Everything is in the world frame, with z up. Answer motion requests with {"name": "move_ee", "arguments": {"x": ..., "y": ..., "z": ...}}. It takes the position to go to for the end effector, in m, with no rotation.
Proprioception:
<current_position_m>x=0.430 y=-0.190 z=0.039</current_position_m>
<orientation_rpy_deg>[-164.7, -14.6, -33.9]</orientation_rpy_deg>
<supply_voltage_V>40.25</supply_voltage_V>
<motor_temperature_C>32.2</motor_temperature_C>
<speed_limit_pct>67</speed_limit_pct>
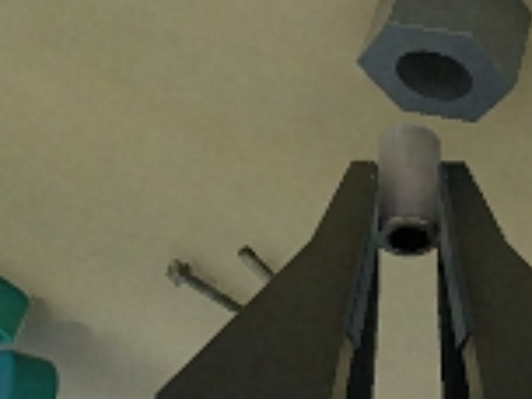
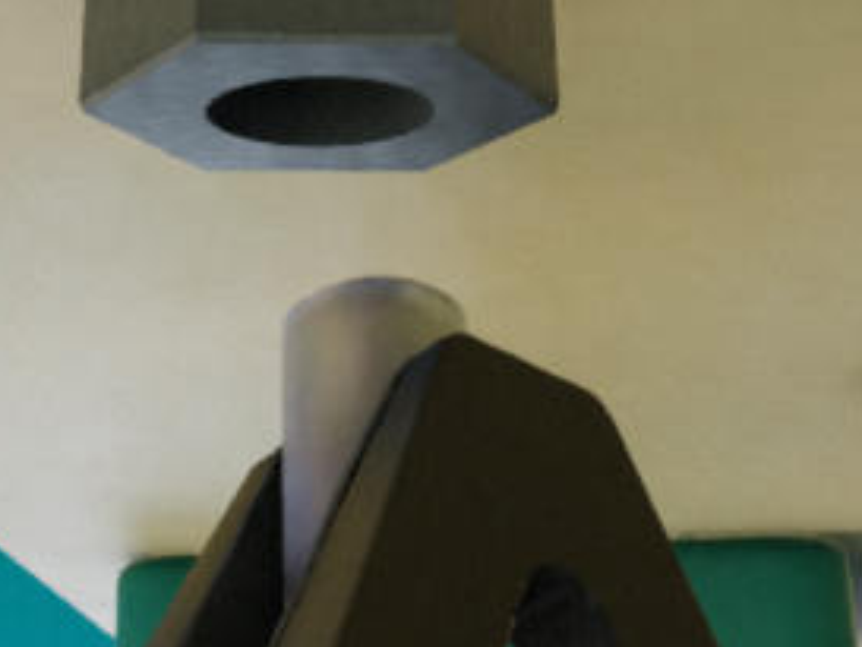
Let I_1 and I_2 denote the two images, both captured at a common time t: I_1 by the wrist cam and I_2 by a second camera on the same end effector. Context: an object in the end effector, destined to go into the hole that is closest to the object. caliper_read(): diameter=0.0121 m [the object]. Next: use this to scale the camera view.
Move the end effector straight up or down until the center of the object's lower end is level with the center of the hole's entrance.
{"name": "move_ee", "arguments": {"x": 0.430, "y": -0.190, "z": 0.026}}
